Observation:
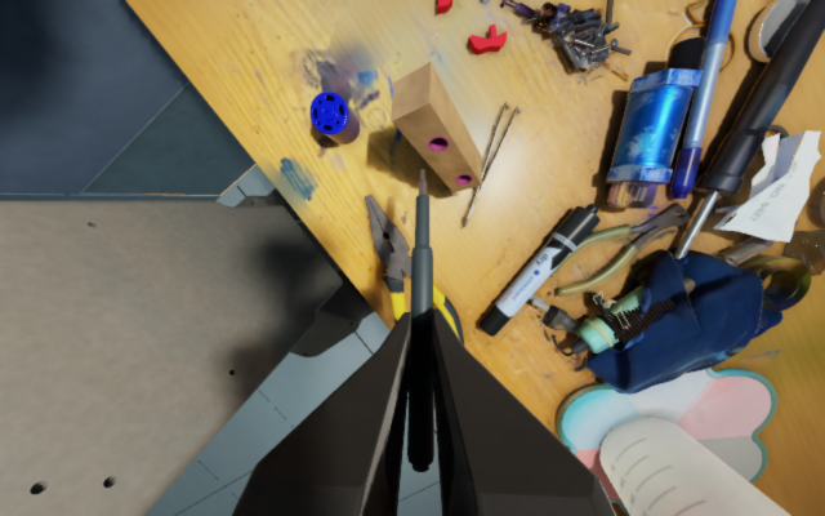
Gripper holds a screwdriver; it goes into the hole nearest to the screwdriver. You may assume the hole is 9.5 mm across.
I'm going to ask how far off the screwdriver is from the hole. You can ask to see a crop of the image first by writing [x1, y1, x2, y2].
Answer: [380, 120, 510, 250]
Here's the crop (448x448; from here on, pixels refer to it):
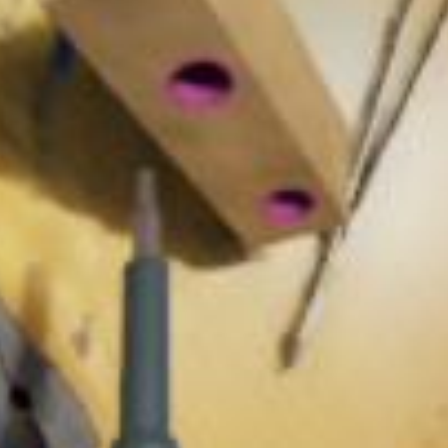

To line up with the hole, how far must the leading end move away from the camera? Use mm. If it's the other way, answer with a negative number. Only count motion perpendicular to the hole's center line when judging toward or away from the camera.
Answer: -5.6

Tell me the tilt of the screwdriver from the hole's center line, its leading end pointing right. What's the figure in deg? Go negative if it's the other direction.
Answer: -1

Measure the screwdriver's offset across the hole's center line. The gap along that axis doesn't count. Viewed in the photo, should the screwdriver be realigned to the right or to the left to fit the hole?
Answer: Right

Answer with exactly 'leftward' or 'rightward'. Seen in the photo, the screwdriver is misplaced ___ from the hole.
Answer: leftward

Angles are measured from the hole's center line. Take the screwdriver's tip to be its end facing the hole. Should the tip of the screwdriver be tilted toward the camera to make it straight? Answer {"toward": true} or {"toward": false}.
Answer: {"toward": true}

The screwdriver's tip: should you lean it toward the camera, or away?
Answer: toward
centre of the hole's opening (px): (201, 84)
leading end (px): (146, 170)
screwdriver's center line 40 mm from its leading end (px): (145, 402)
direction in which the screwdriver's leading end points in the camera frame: [0.02, -0.95, 0.31]
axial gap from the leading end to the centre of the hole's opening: 11.7 mm
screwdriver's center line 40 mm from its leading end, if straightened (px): (138, 406)
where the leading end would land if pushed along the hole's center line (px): (149, 108)
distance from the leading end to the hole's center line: 9.9 mm
